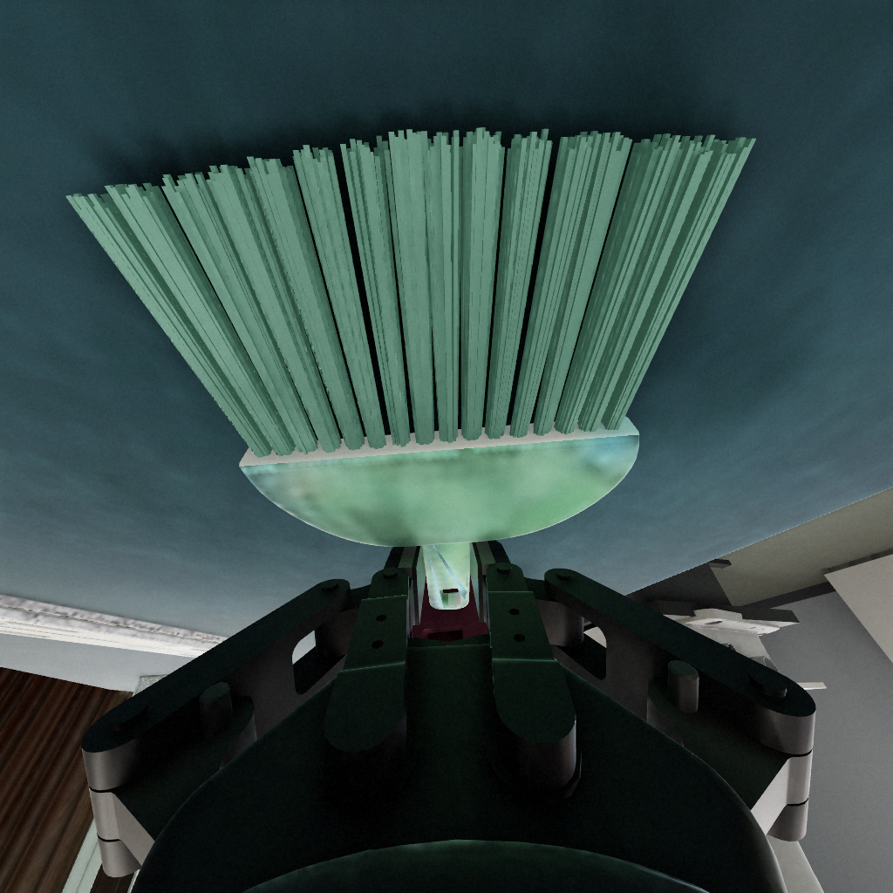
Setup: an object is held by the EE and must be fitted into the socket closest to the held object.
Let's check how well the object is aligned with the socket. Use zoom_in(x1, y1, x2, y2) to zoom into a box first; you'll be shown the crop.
zoom_in(350, 540, 530, 720)
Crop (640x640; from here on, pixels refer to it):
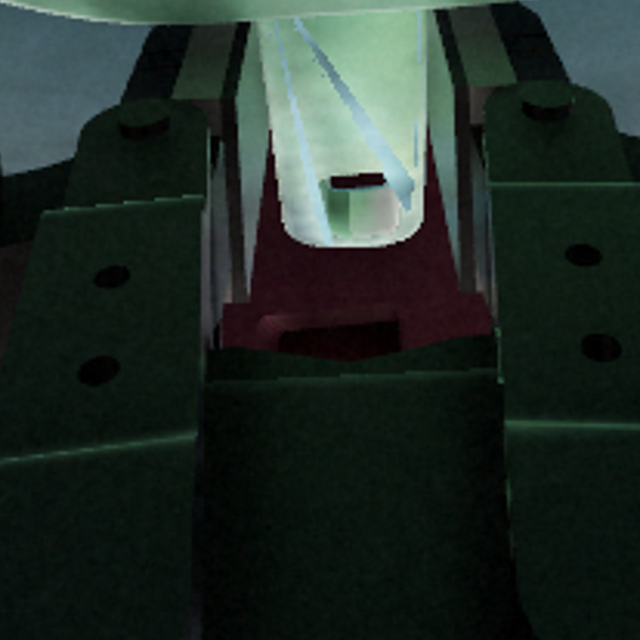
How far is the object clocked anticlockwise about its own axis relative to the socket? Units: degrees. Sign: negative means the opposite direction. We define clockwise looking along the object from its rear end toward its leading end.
+1
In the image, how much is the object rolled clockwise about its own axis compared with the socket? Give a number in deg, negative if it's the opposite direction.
-1
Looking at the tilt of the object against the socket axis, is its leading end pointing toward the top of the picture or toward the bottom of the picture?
down
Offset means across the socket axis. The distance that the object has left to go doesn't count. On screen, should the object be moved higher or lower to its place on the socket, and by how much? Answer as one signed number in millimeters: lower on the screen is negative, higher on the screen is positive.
-12.3 mm
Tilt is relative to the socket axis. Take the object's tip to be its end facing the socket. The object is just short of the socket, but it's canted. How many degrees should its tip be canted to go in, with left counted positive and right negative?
-11°
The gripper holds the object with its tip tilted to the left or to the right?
The tip is tilted to the left.
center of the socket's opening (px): [328, 352]
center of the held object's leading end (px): [356, 222]
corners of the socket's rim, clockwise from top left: [257, 316], [397, 302], [403, 389], [256, 403]
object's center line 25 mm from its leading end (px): [352, 151]
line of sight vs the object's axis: 22°
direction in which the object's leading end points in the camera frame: [0.03, 0.74, 0.67]
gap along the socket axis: 35.5 mm
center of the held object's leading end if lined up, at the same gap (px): [277, 311]
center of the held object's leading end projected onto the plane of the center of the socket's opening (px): [395, 273]
